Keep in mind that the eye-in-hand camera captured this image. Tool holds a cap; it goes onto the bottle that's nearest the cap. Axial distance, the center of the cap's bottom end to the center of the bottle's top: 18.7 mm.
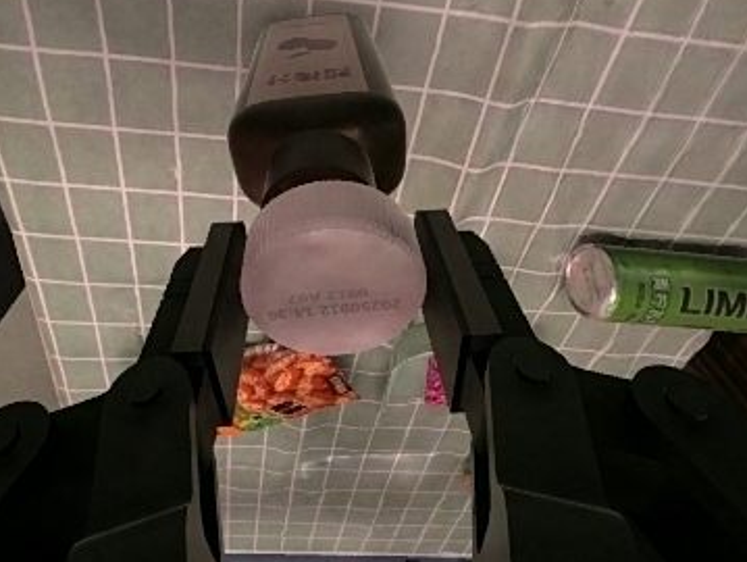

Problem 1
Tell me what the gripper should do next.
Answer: Move the cap 2.4 mm left and 4.3 mm away from the camera. Then guide it straight on.
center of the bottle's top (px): (320,217)
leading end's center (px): (331,249)
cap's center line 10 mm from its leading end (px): (333,279)
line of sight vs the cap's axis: 42.1 degrees
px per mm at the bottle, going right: 3.5
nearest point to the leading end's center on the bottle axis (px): (322,263)
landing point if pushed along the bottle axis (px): (329,204)
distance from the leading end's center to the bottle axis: 4.9 mm
